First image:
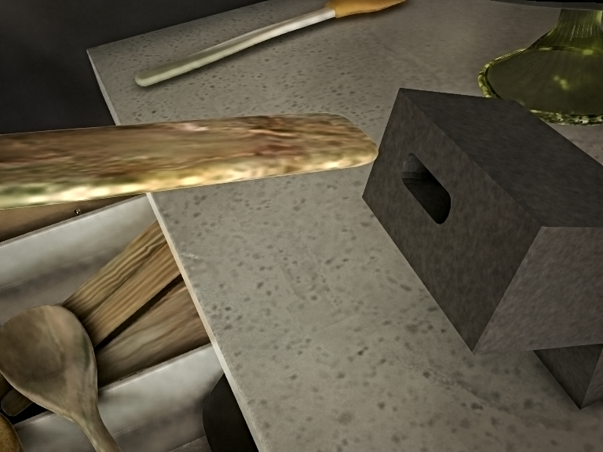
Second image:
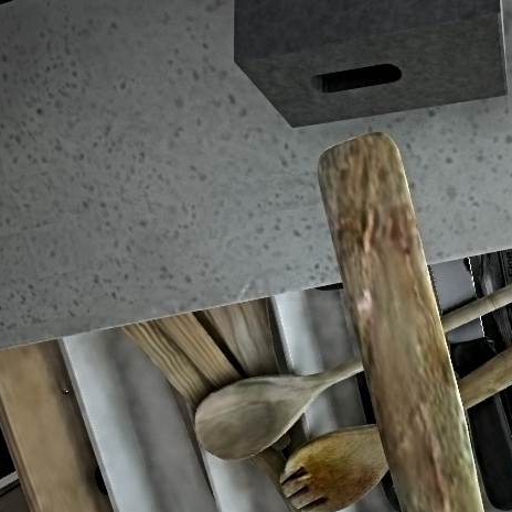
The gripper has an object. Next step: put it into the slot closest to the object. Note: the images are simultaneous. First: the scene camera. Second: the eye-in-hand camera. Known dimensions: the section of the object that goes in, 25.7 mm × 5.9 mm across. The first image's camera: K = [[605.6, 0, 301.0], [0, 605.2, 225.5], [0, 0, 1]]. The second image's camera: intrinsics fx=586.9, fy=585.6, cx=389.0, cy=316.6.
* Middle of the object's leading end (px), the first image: [362, 135]
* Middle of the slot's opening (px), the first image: [424, 187]
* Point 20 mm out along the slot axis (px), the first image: [371, 185]
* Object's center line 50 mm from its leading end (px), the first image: [198, 153]
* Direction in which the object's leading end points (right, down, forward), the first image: [0.85, -0.16, 0.50]
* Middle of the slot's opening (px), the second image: [355, 78]
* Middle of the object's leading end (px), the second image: [351, 139]
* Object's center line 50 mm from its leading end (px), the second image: [392, 300]
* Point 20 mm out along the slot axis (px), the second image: [357, 134]
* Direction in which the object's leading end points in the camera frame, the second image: [-0.24, -0.96, 0.14]
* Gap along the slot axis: 30.9 mm
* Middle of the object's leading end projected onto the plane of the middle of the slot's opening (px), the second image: [349, 43]
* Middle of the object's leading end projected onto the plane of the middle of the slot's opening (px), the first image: [451, 142]
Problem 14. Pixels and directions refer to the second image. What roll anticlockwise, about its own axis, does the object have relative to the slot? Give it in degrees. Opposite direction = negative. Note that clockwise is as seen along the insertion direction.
-1
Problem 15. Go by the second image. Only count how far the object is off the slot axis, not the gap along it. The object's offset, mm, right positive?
-1.7 mm
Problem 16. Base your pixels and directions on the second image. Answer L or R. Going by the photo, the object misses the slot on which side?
L
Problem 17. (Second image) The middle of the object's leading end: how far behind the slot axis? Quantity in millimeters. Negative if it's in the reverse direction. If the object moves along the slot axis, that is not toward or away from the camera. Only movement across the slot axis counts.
-19.2
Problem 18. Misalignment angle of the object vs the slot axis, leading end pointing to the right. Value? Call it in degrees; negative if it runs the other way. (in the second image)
-12
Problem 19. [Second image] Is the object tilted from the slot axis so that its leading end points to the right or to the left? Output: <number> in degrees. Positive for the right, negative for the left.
-12
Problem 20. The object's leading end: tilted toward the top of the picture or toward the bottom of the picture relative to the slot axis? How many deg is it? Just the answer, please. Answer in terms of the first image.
Up, 9°
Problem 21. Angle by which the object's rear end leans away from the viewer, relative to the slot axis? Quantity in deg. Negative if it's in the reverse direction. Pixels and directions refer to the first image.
-9
